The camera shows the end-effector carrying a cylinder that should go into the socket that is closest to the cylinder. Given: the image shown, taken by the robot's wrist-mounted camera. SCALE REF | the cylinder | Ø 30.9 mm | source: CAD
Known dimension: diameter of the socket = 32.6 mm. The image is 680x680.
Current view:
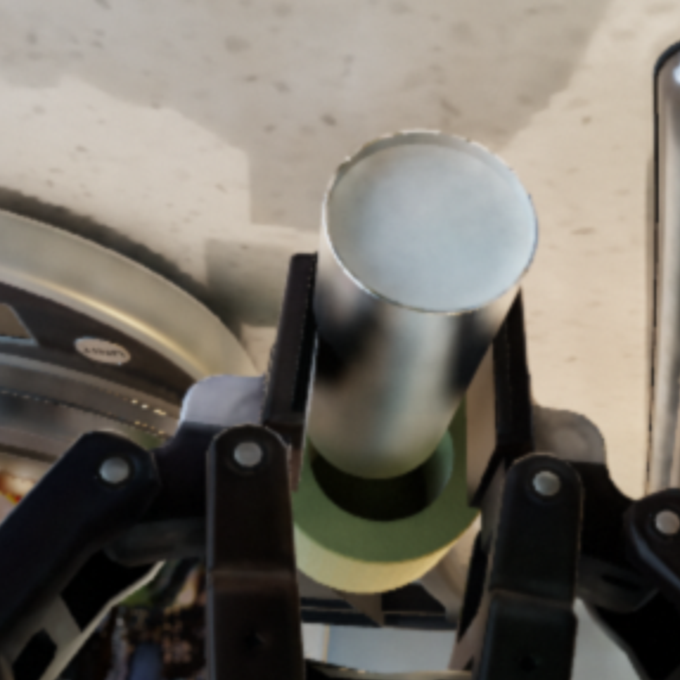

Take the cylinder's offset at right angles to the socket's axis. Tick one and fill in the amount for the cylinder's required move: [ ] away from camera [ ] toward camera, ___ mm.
Toward camera, 4.9 mm
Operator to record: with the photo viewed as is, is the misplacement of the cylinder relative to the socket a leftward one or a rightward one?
Leftward
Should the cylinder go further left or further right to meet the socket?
right
